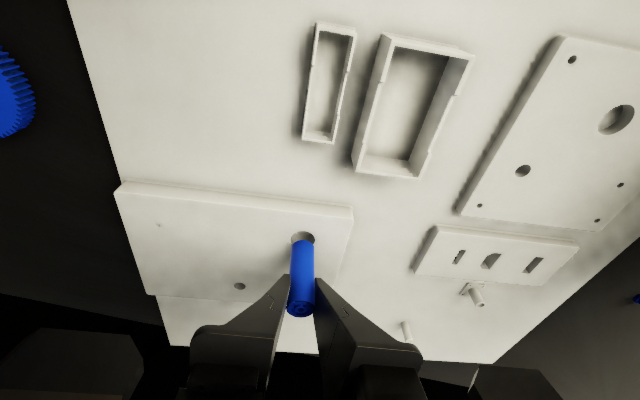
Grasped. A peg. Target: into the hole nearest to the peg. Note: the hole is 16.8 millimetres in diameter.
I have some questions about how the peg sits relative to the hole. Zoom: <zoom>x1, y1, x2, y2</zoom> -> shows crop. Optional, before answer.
<zoom>240, 190, 380, 330</zoom>
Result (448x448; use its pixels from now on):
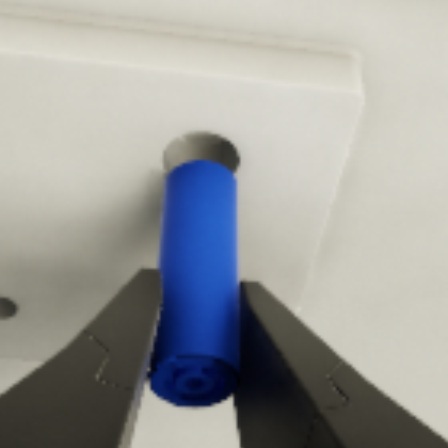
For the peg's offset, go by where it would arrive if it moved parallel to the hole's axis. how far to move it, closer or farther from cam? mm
closer, 5.7 mm
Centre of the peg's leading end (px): (200, 185)
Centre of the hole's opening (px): (200, 160)
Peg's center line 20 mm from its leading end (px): (198, 256)
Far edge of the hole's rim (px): (199, 187)
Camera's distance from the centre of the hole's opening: 19.9 cm
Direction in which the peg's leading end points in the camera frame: [-0.03, -0.58, 0.81]
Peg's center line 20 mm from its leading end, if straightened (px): (198, 257)
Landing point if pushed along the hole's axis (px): (201, 179)
